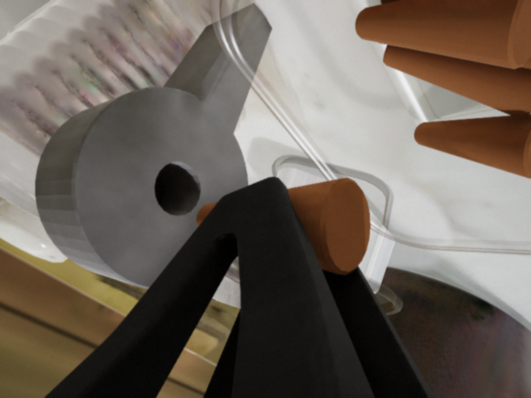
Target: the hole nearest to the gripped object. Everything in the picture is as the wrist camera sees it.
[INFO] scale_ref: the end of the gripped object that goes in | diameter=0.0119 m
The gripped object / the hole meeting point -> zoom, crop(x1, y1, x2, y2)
crop(140, 110, 390, 360)
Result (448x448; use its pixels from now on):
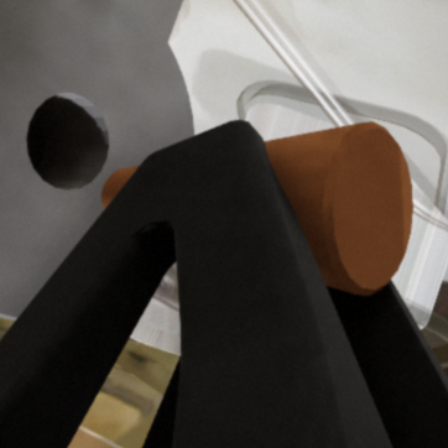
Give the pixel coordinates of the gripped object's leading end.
[119, 195]
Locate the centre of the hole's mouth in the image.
[70, 141]
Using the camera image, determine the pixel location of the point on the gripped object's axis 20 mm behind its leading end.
[226, 201]
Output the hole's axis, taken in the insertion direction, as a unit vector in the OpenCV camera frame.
[-0.74, 0.00, 0.68]
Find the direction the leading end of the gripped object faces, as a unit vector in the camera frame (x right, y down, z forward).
[-0.75, 0.01, 0.67]
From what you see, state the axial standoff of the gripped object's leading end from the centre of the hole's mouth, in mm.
9.4
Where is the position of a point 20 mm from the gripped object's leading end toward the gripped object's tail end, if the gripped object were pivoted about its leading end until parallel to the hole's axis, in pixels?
[224, 202]
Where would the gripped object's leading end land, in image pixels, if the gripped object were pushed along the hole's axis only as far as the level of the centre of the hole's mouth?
[79, 193]
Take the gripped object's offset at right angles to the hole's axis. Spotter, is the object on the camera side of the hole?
No
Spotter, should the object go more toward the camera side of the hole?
Yes
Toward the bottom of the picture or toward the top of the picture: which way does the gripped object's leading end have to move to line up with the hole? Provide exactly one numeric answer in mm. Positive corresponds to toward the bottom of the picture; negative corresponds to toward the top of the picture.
-7.6
